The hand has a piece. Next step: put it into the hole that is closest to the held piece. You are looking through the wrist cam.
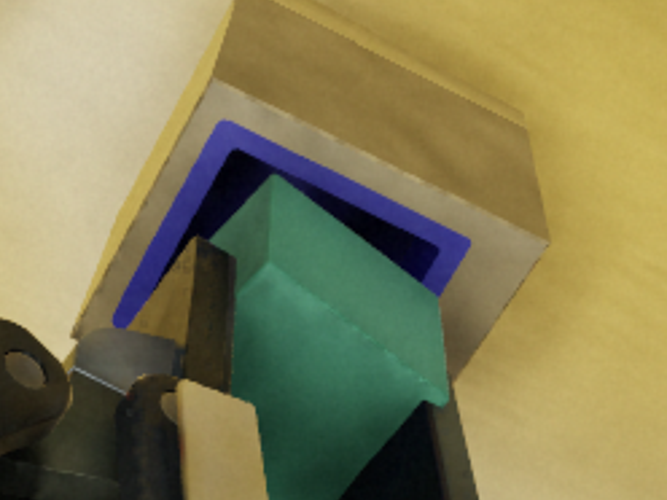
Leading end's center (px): [290, 304]
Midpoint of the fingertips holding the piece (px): [292, 349]
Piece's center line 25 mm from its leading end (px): [291, 407]
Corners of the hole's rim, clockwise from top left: [232, 146], [447, 250], [341, 412], [135, 318]
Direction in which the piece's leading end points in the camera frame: [-0.05, -0.35, 0.93]
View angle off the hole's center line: 34°
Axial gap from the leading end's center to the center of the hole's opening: 3.0 mm
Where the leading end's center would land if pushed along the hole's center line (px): [292, 294]
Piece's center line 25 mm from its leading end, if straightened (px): [277, 408]
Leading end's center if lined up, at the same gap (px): [288, 295]

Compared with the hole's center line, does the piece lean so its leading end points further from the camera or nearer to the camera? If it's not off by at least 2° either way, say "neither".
neither

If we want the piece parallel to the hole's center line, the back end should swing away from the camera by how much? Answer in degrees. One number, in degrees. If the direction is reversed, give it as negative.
+1

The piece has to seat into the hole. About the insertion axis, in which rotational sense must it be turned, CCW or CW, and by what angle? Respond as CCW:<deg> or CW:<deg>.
CCW:14

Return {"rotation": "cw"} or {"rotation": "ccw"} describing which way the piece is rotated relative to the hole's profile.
{"rotation": "cw"}

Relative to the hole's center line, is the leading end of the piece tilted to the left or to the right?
Left

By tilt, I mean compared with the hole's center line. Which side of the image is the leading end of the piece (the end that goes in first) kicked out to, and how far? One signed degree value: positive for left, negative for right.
4°

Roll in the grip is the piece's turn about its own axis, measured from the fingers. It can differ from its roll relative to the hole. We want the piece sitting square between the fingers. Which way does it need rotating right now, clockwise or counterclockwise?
It needs rotating counterclockwise, by 8°.

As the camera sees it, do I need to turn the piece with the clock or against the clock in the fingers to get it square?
against
